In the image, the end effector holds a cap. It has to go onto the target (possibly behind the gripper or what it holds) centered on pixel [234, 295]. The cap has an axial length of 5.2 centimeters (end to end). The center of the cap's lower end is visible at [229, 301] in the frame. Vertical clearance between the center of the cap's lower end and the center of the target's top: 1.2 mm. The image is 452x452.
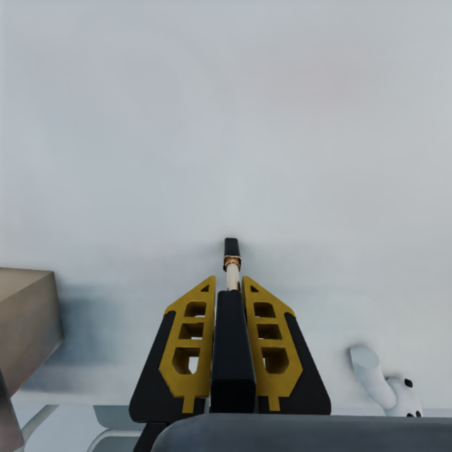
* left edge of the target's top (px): [226, 296]
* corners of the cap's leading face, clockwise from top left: [217, 290], [241, 290], [240, 312], [217, 312]
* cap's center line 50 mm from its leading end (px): [232, 391]
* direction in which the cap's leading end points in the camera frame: [-0.01, -0.15, 0.99]
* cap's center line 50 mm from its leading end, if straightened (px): [231, 406]
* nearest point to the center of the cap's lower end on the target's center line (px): [234, 297]
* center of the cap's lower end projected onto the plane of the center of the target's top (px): [229, 300]

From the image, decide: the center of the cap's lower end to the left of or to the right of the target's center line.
left

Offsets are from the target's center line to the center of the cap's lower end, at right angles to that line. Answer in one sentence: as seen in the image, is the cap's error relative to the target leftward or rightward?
Its error is leftward.

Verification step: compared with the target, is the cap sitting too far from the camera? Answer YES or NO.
YES

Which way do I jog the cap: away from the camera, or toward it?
toward

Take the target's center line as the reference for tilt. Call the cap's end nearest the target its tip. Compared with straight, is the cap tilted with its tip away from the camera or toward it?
It's tilted with its tip away from the camera.

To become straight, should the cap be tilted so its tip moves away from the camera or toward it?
It should be tilted so its tip moves toward the camera.

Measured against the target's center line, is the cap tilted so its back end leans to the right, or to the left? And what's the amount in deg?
right, 0.9 degrees
